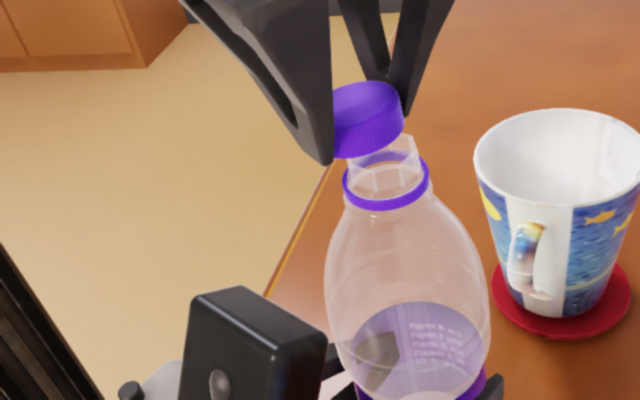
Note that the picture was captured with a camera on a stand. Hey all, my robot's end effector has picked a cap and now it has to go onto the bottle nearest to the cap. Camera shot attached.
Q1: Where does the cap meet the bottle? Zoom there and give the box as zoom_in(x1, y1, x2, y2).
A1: zoom_in(240, 70, 450, 280)
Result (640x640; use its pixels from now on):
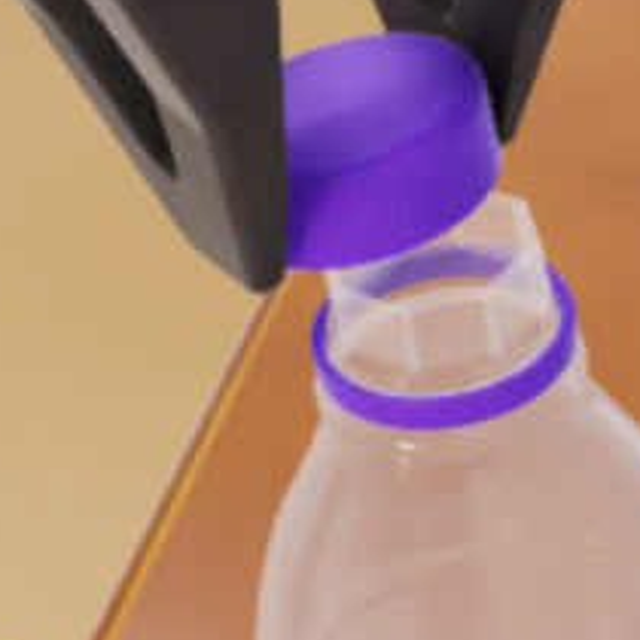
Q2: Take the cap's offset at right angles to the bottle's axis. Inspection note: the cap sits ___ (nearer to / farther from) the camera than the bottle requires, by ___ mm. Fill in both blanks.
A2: Farther from, 4.7 mm
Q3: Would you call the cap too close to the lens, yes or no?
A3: No
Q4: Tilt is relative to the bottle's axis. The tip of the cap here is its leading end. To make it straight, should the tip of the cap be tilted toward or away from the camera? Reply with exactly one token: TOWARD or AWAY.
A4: AWAY
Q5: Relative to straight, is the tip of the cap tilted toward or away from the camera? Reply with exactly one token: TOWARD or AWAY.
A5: TOWARD
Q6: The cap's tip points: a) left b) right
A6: b
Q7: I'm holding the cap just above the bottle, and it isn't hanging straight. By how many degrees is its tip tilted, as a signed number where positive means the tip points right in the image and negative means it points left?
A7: 5°
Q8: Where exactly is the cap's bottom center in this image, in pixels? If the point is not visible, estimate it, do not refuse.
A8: (366, 190)
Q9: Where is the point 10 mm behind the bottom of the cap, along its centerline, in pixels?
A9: (341, 111)
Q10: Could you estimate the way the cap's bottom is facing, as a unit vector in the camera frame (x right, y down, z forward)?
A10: [0.29, 0.78, 0.56]
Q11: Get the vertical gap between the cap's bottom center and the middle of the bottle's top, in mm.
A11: 5.2
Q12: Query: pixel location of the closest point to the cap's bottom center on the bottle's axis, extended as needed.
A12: (422, 205)
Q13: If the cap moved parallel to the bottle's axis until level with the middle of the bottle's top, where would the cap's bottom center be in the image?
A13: (373, 230)
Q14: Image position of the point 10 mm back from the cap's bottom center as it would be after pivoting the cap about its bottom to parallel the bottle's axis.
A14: (351, 111)
